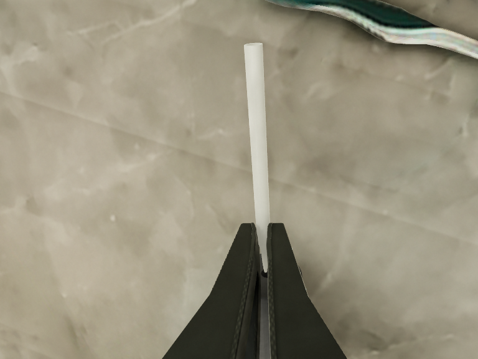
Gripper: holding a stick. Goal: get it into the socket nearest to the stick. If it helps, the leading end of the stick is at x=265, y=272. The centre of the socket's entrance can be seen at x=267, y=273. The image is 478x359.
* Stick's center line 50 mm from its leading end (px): x=258, y=144
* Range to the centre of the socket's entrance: 13.9 cm
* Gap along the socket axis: 8.2 mm
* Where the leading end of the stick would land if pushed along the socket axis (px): x=266, y=290
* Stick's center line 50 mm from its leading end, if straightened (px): x=260, y=137

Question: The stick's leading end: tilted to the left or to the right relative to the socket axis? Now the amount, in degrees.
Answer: Right, 1°

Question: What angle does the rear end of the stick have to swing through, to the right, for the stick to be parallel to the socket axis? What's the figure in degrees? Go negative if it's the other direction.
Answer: 1

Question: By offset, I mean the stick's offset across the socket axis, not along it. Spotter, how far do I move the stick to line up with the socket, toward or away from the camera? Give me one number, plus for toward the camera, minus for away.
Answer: -9.5 mm

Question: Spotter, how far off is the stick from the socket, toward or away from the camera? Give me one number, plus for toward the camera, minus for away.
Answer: +9.5 mm

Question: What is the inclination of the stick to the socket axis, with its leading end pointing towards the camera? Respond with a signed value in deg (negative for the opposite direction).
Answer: -7

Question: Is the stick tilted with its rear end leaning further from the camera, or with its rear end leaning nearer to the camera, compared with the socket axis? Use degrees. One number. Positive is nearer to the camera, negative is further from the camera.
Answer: 7
